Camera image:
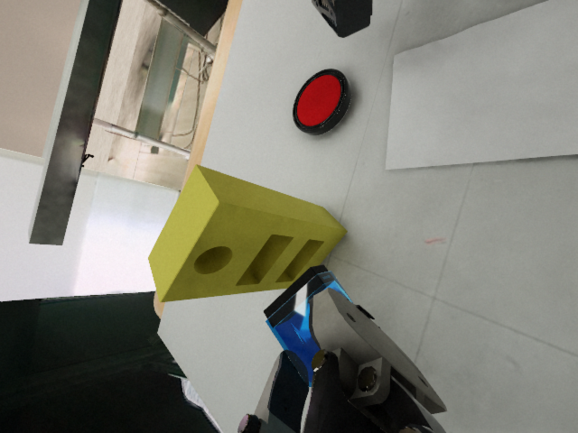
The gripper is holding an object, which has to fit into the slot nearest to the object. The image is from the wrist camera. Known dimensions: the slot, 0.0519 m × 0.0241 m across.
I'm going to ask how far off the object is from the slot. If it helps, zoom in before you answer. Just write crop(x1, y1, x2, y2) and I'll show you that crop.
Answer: crop(190, 170, 360, 340)
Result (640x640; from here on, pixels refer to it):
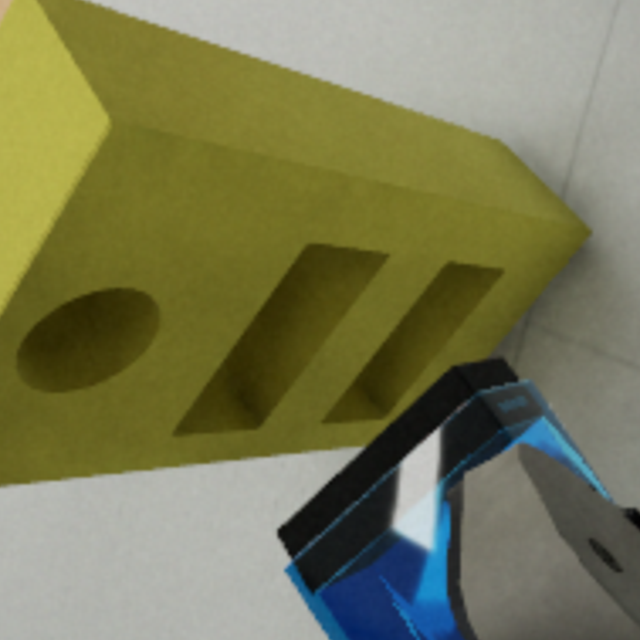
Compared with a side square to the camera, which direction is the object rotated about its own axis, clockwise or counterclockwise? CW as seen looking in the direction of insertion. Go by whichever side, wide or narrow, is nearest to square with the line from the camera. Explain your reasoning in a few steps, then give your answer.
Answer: Across its leading end, its midline runs from (303, 518) to (477, 356)
Square to the camera, that would run from (272, 522) to (495, 363)
So it's rolled about 32° counterclockwise
=> Counterclockwise
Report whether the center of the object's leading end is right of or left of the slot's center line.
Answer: Right
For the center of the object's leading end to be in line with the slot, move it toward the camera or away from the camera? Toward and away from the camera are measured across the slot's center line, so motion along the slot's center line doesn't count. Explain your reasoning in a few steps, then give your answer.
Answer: Leading end at (386, 441), slot at (281, 344)
Gap along the axis ≈ 32.9 mm
Pushed straight in, it lands at (294, 306)
Its miss has a component of 24.1 px toward the camera
Scale that way ≈ 2.64 px/mm
Offset = 24.1 / 2.64 = 9.1 mm
=> Away
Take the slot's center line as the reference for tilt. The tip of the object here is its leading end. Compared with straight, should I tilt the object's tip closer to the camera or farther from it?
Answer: Farther from the camera.
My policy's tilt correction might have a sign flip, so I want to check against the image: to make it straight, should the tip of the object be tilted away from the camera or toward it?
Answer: The tip should be tilted away from the camera.
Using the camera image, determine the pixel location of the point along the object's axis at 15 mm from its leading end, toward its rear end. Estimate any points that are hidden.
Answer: (436, 518)
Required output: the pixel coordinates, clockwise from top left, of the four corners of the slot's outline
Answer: (308, 242), (391, 253), (258, 429), (169, 436)
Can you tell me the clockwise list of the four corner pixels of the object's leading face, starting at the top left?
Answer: (272, 529), (451, 361), (500, 352), (332, 507)
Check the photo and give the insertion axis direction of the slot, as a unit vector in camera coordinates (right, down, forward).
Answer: [-0.53, -0.62, 0.58]
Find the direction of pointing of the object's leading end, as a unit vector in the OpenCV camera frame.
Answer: [-0.55, -0.72, 0.43]
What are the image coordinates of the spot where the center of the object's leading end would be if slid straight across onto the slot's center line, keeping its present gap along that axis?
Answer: (367, 478)
